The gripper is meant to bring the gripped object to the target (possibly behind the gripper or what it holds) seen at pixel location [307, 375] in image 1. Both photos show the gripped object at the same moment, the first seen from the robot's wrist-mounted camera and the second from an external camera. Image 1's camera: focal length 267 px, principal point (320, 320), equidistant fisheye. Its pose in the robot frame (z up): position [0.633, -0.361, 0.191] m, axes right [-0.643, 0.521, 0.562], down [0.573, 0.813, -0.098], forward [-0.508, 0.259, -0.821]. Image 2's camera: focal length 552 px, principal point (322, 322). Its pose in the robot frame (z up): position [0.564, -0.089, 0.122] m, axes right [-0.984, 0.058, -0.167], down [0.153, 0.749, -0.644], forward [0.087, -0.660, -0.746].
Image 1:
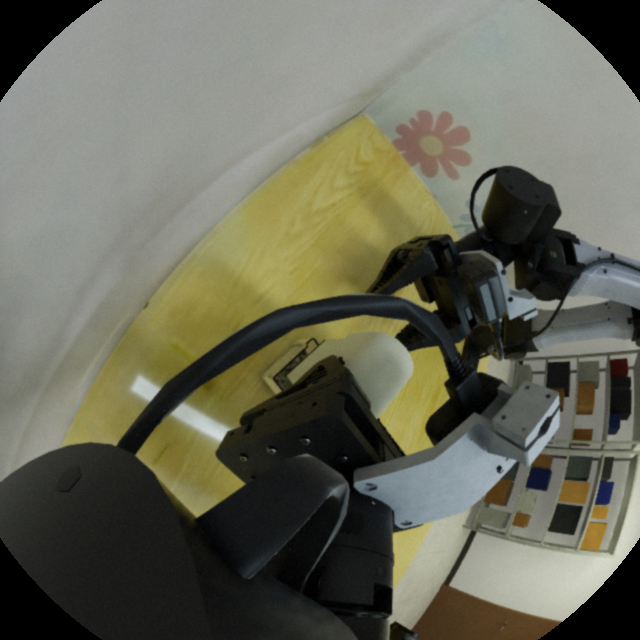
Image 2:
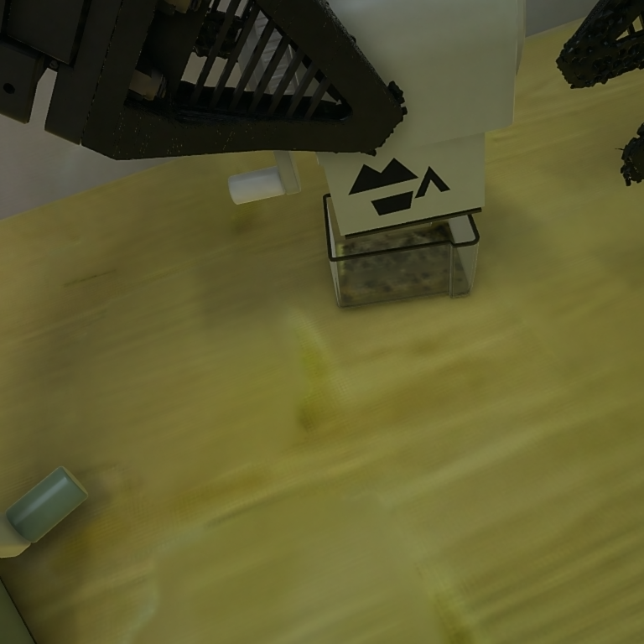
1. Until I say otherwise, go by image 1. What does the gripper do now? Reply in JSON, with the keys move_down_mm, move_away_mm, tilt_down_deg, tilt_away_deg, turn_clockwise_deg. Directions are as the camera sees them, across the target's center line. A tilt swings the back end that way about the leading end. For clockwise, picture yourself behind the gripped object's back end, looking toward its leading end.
{"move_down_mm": -0.3, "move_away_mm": -4.5, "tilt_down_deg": -2, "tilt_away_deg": 2, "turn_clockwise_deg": 0}
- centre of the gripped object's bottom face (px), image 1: (321, 377)
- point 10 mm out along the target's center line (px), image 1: (313, 376)
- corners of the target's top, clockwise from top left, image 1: (270, 376), (314, 336), (339, 373), (300, 414)
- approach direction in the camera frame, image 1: [-0.56, 0.10, 0.82]
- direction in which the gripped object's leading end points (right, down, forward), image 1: [-0.53, 0.08, 0.85]
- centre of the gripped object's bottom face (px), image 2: (401, 184)
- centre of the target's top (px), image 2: (395, 214)
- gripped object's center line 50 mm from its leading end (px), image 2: (383, 48)
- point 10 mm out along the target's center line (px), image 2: (393, 193)
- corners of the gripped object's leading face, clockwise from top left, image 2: (332, 163), (454, 136), (484, 211), (342, 240)
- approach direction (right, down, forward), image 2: [0.17, 0.64, 0.75]
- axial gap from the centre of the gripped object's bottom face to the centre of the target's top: 15.8 mm
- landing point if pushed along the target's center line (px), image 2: (404, 218)
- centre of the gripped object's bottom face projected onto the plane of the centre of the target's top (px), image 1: (311, 376)
